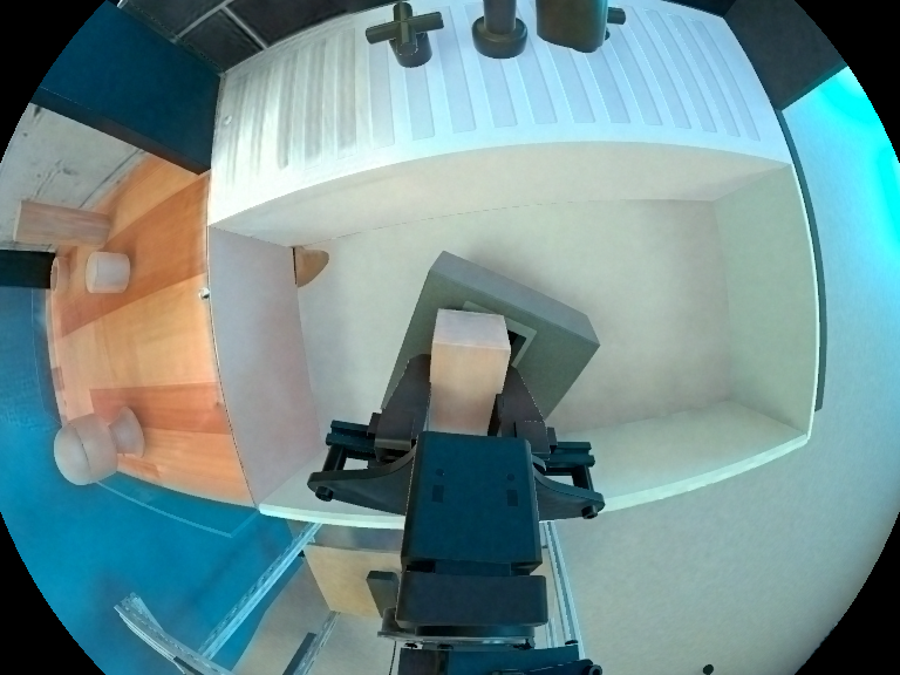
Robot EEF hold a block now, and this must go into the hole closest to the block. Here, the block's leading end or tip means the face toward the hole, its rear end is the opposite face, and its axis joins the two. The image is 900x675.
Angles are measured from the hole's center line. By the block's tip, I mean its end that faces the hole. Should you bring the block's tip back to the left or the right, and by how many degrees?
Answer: The right, 7°
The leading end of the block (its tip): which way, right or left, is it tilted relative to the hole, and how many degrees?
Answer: Left, 7°
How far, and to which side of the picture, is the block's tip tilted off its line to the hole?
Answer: 7° to the left
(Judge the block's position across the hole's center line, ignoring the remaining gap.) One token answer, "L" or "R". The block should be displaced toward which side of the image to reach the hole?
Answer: R
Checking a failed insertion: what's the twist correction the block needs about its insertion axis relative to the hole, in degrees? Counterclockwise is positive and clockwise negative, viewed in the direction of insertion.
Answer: -16°
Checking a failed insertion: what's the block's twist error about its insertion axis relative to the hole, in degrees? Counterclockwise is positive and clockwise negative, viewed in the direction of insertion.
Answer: 16°
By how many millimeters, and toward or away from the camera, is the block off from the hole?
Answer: 5.6 mm toward the camera.
